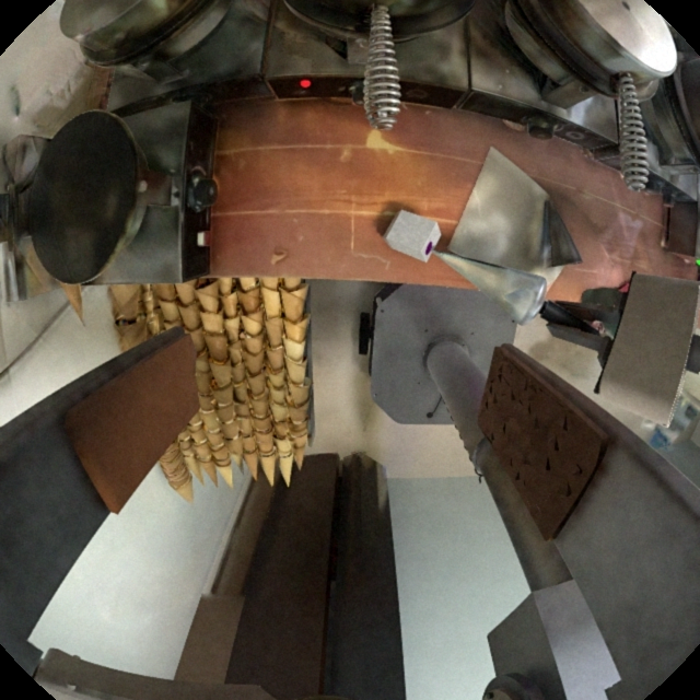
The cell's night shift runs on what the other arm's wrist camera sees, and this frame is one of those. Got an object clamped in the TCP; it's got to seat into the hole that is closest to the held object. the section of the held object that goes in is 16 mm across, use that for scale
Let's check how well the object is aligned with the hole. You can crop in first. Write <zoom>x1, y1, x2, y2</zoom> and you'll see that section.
<zoom>380, 210, 490, 320</zoom>
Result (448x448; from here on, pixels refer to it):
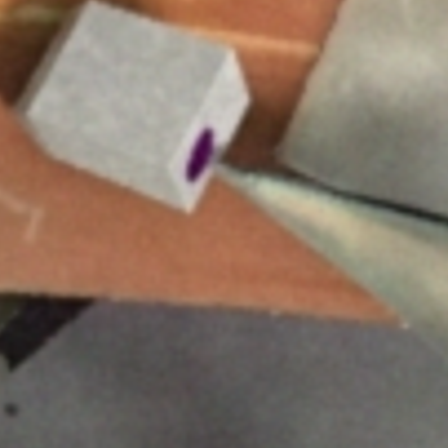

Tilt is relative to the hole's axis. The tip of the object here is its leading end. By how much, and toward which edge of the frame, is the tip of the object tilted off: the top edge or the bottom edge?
2° toward the top edge

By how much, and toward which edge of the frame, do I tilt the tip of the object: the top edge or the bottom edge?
2° toward the bottom edge

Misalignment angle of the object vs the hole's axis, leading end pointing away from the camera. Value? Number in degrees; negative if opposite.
-5

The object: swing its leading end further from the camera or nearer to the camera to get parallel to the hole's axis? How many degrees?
5 deg further

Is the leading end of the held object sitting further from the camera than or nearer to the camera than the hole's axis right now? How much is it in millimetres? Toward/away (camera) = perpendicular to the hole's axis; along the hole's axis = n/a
Unclear from this view: somewhere between 2 mm nearer and 16 mm further. I'd look again from closer, or from another side.
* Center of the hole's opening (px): (200, 155)
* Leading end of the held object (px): (212, 165)
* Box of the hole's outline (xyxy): [187, 130, 212, 180]
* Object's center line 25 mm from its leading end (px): (283, 197)
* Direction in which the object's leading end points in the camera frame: [-0.82, -0.48, 0.32]
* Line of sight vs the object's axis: 76 deg
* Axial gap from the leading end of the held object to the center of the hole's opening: 4 mm
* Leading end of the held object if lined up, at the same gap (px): (211, 160)
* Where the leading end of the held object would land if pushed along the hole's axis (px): (200, 160)
